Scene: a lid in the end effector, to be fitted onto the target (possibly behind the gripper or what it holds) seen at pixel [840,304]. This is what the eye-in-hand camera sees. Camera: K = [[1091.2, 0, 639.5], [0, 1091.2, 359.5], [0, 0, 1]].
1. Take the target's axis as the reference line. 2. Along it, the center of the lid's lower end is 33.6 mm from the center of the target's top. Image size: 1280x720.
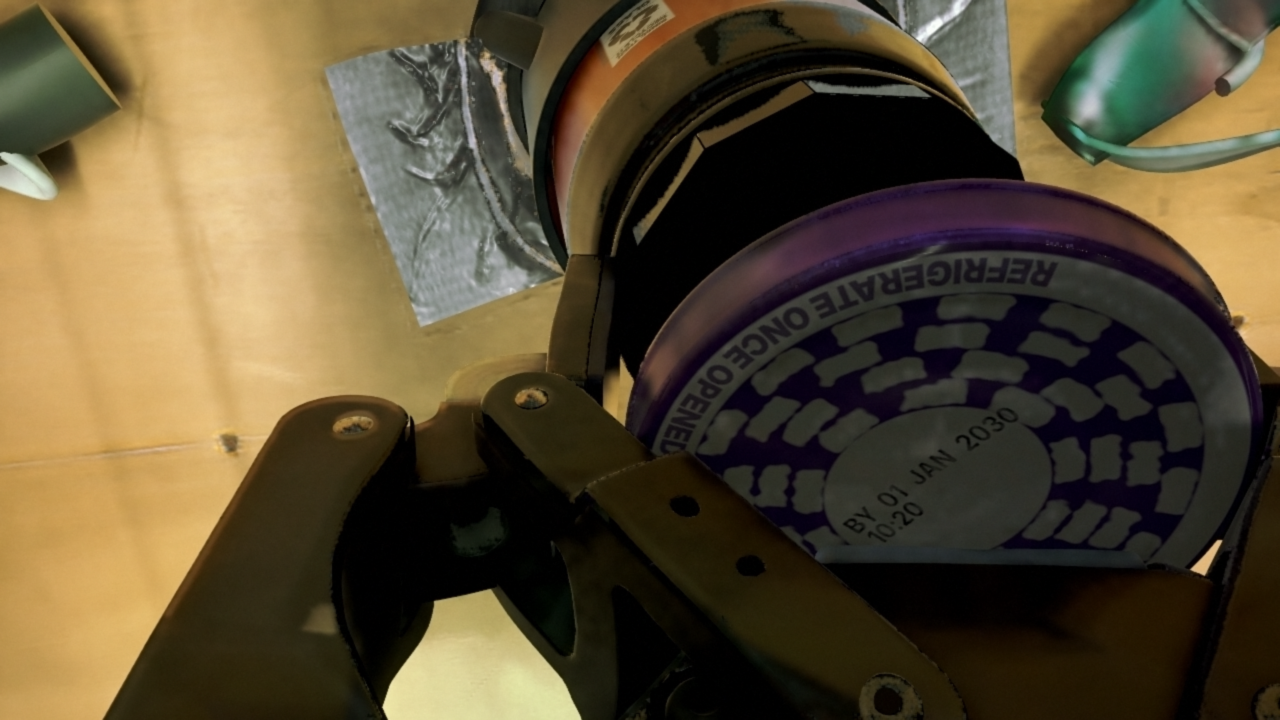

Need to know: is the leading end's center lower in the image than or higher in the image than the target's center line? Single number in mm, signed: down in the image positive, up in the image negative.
2
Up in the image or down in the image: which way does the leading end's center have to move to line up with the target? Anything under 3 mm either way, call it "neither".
neither
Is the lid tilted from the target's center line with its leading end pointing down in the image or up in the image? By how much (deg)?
11° up
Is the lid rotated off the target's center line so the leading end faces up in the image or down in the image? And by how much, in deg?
11° up
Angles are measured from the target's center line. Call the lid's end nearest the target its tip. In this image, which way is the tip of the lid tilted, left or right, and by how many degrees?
Right, 8 degrees
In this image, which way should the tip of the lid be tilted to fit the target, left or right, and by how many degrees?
Left, 8 degrees
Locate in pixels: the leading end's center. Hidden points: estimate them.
[922, 438]
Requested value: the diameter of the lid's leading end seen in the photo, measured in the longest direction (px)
620
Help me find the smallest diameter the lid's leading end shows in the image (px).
438
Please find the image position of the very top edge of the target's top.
[859, 90]
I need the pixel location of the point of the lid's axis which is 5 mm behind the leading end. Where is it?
[930, 470]
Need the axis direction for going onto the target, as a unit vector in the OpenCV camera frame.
[-0.12, -0.45, 0.88]
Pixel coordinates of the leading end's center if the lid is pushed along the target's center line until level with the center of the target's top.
[838, 314]
